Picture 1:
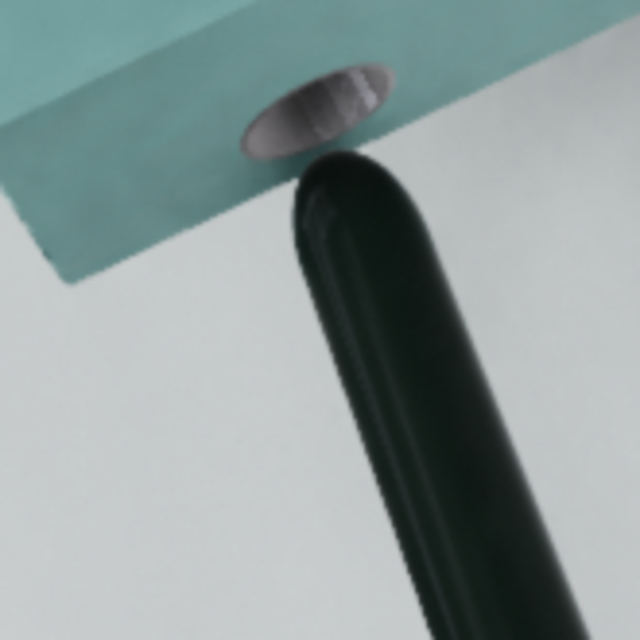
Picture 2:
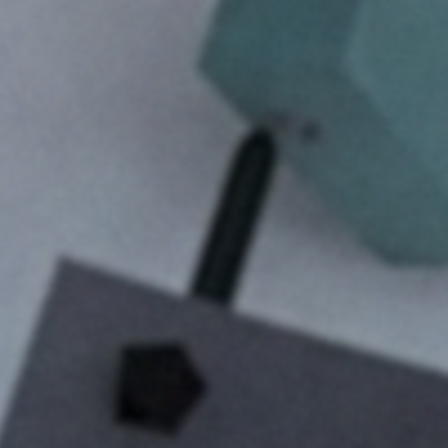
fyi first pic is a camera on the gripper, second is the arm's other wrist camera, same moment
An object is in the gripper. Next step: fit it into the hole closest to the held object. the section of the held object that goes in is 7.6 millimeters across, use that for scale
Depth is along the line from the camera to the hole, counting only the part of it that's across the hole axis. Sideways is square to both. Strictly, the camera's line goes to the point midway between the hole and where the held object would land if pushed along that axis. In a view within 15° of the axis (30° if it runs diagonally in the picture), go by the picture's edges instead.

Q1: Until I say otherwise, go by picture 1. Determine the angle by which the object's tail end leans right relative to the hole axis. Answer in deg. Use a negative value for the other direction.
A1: -8
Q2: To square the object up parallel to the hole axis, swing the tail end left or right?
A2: right
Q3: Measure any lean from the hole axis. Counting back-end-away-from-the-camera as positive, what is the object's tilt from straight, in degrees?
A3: -5 degrees
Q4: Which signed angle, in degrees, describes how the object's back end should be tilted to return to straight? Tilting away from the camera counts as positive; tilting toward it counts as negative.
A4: +5°
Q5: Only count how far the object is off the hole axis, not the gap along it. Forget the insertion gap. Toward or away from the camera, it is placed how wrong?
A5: Too far away from the camera
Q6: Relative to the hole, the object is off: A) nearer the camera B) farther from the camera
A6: B
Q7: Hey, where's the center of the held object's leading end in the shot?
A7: [328, 154]
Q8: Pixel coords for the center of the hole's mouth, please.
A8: [318, 113]
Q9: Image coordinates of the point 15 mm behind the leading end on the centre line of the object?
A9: [418, 392]
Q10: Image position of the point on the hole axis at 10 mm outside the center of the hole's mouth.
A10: [404, 265]
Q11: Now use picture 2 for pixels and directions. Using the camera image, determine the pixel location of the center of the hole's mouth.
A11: [292, 127]
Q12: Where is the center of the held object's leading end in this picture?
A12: [264, 130]
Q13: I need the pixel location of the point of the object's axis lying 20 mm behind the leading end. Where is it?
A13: [230, 233]
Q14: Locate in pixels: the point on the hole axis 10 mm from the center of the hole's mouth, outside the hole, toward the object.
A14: [277, 182]
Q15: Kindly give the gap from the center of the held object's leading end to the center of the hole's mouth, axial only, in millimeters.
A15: 0.6
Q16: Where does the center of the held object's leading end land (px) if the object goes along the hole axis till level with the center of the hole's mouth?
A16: [265, 127]
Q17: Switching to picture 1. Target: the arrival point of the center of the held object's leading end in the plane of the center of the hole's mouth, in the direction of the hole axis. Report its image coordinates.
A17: [323, 145]
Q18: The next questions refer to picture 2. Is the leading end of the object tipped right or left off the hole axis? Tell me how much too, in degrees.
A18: 1 deg right
